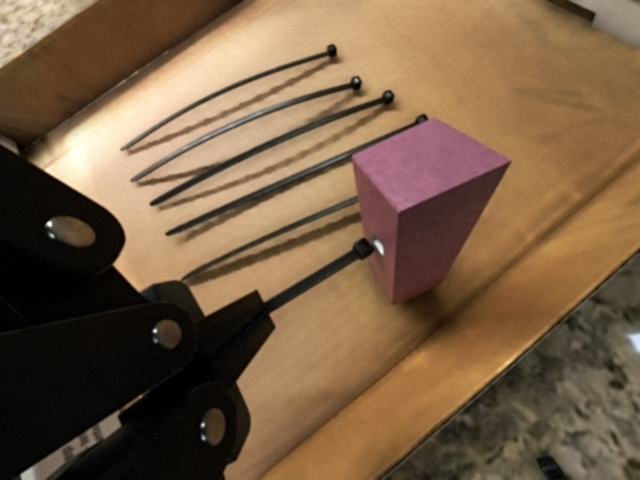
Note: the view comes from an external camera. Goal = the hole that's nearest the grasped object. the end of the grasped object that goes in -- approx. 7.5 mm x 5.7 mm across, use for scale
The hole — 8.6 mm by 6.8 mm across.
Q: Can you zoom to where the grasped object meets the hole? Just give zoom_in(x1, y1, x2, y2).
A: zoom_in(310, 200, 410, 300)
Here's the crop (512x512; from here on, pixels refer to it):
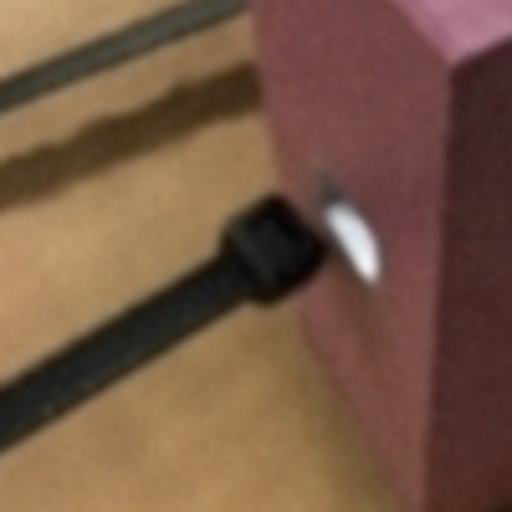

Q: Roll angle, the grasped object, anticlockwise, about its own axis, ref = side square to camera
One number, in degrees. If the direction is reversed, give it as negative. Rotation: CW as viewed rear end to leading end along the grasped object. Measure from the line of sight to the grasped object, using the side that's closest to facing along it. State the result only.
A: 16

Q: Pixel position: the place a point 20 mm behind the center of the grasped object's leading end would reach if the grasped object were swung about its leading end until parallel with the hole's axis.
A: (83, 330)

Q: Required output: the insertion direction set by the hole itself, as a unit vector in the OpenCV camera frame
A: [0.91, -0.41, -0.02]

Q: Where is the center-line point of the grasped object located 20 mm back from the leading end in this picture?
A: (95, 351)

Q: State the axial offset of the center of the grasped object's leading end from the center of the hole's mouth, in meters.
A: 0.001 m

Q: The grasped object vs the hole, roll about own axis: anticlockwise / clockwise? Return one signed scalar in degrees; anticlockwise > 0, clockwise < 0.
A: -13

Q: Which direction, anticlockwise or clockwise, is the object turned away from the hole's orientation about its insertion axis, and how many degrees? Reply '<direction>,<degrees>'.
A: clockwise,13

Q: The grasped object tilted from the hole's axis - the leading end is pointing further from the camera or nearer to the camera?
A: further

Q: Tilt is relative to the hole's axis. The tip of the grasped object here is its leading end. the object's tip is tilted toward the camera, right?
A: no

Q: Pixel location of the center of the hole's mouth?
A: (345, 223)

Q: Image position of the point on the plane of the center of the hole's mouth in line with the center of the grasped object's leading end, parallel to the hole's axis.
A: (321, 222)

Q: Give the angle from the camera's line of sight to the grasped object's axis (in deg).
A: 71°

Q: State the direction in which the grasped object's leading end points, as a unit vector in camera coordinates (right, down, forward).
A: [0.87, -0.48, 0.14]

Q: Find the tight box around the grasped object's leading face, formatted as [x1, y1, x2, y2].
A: [275, 181, 337, 276]

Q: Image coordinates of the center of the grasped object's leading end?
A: (305, 229)

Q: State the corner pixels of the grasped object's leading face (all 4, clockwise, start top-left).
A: (282, 181), (337, 253), (326, 276), (275, 208)

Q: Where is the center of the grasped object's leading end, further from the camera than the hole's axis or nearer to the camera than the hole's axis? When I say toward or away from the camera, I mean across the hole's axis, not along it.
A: further

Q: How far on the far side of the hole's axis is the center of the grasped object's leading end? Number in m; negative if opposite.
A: 0.008

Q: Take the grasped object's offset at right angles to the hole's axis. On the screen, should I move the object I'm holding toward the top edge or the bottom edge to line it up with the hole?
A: bottom

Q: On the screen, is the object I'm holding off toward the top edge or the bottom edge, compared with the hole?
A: top

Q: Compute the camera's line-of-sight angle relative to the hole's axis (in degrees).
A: 77°
